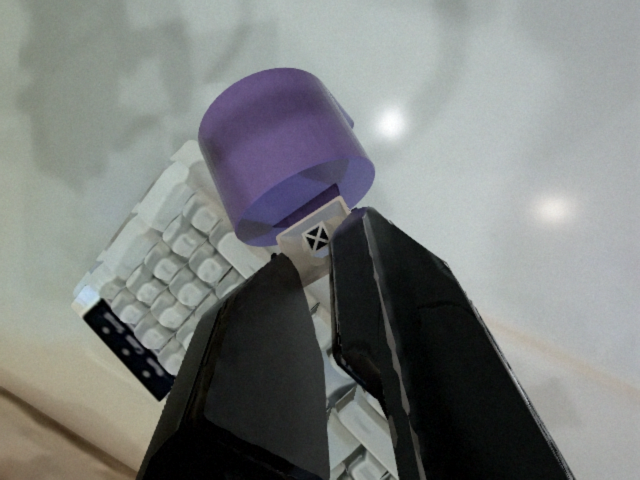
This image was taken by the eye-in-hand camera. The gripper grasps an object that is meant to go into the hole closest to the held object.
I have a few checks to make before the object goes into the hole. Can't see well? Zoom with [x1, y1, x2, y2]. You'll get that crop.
[230, 160, 370, 300]
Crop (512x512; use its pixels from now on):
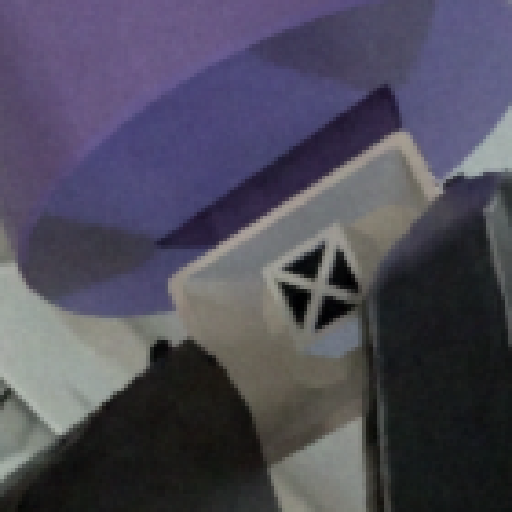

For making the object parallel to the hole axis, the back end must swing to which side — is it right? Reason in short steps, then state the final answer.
Leading end at (303, 216)
10 mm back along its center line: (353, 322)
If it were straight, that would be at (357, 321)
The difference has a component of 4.5 px left
At about 12.61 px/mm, that's 4.5 / 12.61 = 0.4 mm
Its back end leans asin(0.4 / 10) = 2° that way, so its leading end points right
Answer: Yes

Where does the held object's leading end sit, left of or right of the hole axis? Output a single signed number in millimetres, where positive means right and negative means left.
-0.4

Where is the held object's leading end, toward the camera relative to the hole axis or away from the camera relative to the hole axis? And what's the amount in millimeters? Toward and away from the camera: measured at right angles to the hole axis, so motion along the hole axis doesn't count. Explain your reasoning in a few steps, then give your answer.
Leading end at (303, 216), hole at (289, 178)
Gap along the axis ≈ 4.8 mm
Pushed straight in, it lands at (278, 168)
Its miss has a component of 13.6 px toward the camera
Scale that way ≈ 4.67 px/mm
Offset = 13.6 / 4.67 = 2.9 mm
Answer: 2.9 mm toward

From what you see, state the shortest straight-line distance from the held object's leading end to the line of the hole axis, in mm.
2.9
